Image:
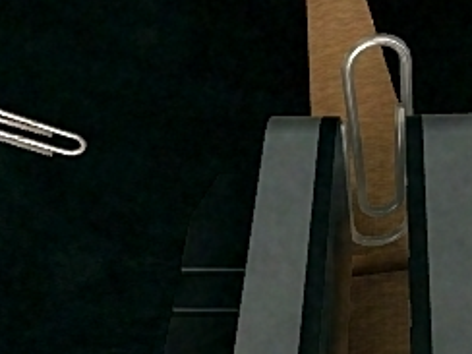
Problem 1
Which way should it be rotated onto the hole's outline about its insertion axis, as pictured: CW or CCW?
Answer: CW

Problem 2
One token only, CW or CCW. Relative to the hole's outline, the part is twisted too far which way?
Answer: CCW

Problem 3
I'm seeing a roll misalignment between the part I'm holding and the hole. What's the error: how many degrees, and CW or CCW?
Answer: 7° CCW

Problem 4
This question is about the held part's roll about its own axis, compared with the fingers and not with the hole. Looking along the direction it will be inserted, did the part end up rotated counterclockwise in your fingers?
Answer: Yes

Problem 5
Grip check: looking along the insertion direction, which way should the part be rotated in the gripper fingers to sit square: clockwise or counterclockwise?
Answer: Clockwise

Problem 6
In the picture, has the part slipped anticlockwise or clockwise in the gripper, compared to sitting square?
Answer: anticlockwise

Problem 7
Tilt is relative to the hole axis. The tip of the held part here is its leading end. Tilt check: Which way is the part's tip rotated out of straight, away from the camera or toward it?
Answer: The tip is rotated 5° toward the camera.

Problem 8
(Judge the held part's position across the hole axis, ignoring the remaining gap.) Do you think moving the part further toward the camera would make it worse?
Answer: Yes

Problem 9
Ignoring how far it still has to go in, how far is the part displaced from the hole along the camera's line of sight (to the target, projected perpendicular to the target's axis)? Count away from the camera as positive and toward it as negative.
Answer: -2.8 mm
